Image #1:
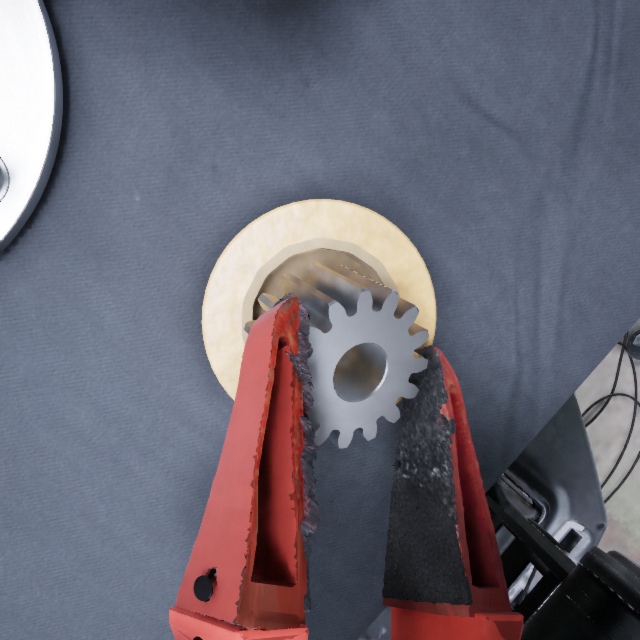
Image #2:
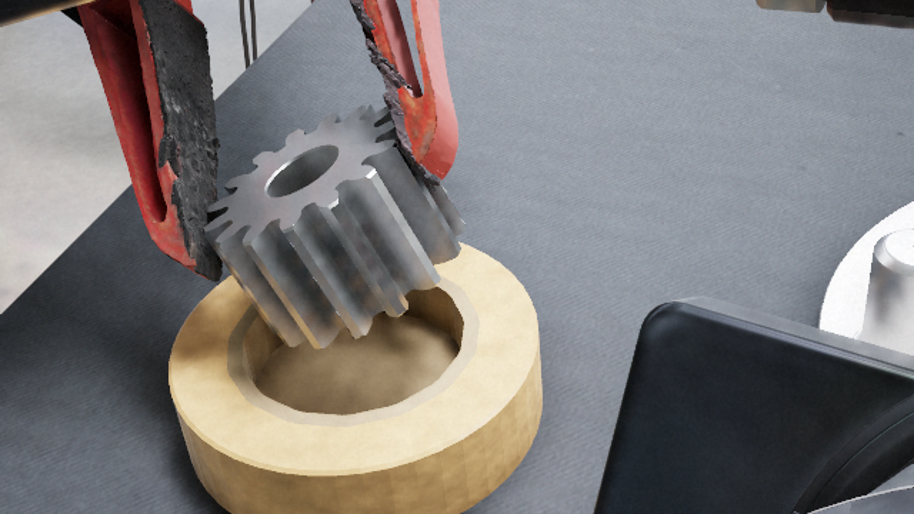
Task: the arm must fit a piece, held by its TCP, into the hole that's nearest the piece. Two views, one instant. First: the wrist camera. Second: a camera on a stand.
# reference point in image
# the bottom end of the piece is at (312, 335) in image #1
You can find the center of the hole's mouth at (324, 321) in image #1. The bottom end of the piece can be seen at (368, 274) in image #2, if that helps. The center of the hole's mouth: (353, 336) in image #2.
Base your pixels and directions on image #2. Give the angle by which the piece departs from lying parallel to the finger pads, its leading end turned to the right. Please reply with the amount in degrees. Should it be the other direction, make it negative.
2
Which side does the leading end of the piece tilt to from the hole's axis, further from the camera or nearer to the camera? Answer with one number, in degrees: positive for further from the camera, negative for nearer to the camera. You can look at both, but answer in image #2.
-9
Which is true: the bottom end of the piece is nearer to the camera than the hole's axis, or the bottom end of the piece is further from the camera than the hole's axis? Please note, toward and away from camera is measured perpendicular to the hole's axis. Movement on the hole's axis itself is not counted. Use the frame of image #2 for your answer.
Further
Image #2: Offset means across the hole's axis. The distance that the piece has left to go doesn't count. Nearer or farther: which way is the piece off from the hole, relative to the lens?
Farther
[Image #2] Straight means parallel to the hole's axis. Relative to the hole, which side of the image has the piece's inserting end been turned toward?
Right
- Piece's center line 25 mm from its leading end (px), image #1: (360, 372)
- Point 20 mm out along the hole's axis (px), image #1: (338, 331)
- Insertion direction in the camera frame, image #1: [-0.18, -0.13, 0.97]
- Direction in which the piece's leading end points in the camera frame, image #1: [-0.48, -0.33, 0.81]
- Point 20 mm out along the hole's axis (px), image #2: (338, 255)
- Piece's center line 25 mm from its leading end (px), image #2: (302, 171)
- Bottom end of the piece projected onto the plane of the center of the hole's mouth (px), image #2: (375, 321)
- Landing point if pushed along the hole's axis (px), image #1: (306, 329)
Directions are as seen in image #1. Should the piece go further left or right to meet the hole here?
right
